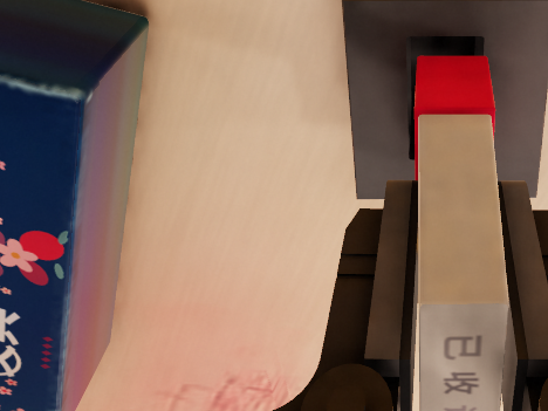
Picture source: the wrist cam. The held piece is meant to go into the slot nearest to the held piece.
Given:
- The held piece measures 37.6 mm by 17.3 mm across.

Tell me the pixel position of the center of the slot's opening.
(444, 101)
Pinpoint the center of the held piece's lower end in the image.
(451, 117)
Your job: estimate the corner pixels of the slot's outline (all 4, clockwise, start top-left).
(406, 36), (484, 36), (478, 159), (408, 159)
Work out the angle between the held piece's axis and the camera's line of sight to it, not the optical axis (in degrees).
38°
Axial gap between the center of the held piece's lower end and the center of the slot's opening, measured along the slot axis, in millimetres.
3.7 mm
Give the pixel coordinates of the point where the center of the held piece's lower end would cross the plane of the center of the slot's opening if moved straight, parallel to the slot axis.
(450, 108)
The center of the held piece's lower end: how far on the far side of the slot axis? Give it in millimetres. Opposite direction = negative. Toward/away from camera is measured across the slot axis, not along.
2.3
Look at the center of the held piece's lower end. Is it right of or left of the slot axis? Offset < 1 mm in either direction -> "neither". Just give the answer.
right
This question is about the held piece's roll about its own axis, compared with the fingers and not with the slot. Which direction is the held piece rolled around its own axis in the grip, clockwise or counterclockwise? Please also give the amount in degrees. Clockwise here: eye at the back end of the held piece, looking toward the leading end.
counterclockwise, 1°
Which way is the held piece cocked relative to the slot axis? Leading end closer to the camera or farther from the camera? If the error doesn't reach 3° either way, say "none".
none
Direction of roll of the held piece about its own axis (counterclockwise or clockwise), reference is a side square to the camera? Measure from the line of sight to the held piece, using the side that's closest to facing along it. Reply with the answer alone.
clockwise
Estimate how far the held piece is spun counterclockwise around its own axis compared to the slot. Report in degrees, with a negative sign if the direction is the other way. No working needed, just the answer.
0
